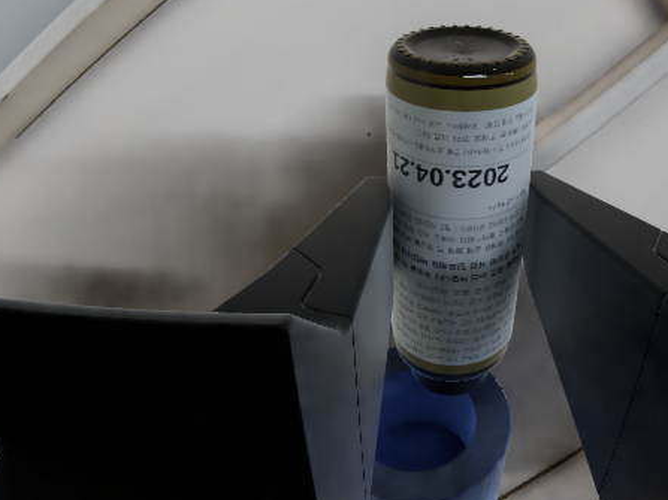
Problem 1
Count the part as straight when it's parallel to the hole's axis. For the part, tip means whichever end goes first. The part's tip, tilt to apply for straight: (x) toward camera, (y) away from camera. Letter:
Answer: y

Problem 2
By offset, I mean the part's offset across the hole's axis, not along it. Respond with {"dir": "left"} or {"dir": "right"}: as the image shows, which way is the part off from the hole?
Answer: {"dir": "right"}

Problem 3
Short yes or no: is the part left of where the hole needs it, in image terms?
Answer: No

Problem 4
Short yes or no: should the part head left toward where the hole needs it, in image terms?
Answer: Yes

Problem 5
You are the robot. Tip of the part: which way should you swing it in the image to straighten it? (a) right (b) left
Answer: a

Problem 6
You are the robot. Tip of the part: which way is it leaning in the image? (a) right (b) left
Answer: b

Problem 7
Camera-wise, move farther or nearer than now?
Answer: Nearer
